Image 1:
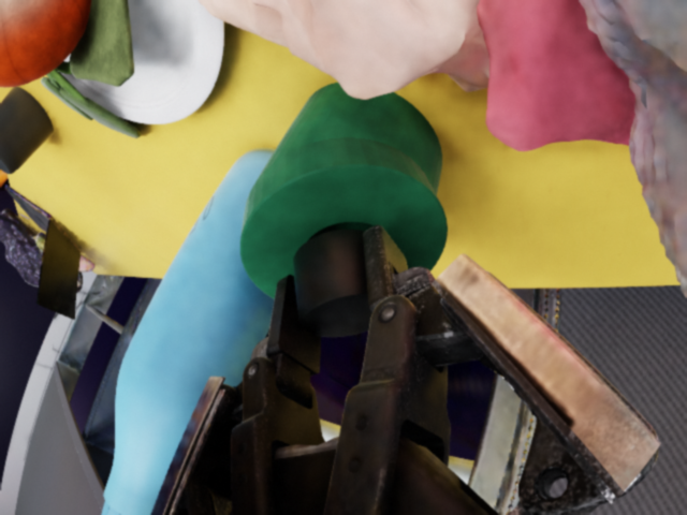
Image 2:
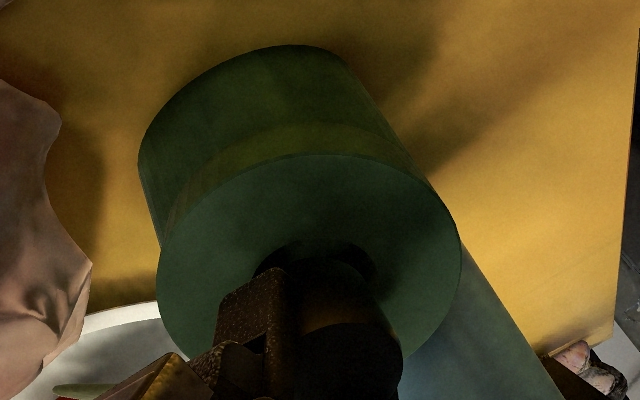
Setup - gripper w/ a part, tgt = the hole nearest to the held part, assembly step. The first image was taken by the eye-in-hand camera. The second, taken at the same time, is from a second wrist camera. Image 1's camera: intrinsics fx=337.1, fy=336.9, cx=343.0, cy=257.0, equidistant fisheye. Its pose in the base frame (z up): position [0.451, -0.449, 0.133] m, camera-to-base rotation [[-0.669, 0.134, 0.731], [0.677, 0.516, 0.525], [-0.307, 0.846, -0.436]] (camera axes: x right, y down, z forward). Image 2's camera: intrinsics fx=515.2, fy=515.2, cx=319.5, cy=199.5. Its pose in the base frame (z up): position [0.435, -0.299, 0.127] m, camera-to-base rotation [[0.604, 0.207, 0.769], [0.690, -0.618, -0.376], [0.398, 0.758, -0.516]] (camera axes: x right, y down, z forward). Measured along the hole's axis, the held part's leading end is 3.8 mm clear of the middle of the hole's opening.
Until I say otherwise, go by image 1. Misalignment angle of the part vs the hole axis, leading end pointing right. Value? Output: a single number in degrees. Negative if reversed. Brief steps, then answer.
Leading end at [338, 258]
20 mm back along its center line: [347, 301]
If it were straight, that would be at [344, 298]
The difference has a component of 3.1 px right
At about 2.67 px/mm, that's 3.1 / 2.67 = 1.2 mm
Its back end leans asin(1.2 / 20) = 3° that way, so its leading end points left
Answer: -3

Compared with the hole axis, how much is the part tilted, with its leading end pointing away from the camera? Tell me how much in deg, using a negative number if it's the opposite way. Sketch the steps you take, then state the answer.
Leading end at [338, 258]
20 mm back along its center line: [347, 301]
If it were straight, that would be at [344, 298]
The difference has a component of 3.9 px away from the camera
At about 1.5 px/mm, that's 3.9 / 1.5 = 2.6 mm
Its back end leans asin(2.6 / 20) = 7° that way, so its leading end points toward the camera
Answer: -7

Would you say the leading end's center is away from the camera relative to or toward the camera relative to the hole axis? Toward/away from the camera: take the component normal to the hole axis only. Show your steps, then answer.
Image 1: leading end at [338, 258], hole at [346, 255]
Image 2: leading end at [308, 312], hole at [315, 291]
Let g be the gap along the axis, d the offset away from image 1's camera, and s the offset to the right in image 1
s ≈ -3.7 mm
In image 1 it looks 0.7 mm out along the axis: 0.75 g + 0.67 d + 0.01 s = 0.7
In image 2 it looks -3.0 mm across the axis (right is positive): 1.0 d - 0.03 s = -3.0
Solving: g = 3.8 mm, d = -3.1 mm
Answer: Toward
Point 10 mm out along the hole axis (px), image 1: [349, 273]
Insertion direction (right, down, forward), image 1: [-0.12, -0.74, 0.66]
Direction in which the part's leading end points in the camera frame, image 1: [-0.19, -0.81, 0.56]
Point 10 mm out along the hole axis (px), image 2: [320, 315]
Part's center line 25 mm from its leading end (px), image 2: [333, 373]
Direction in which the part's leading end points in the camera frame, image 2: [-0.26, -0.41, 0.87]
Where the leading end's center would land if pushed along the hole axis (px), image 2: [307, 303]
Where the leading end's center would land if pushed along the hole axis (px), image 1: [337, 251]
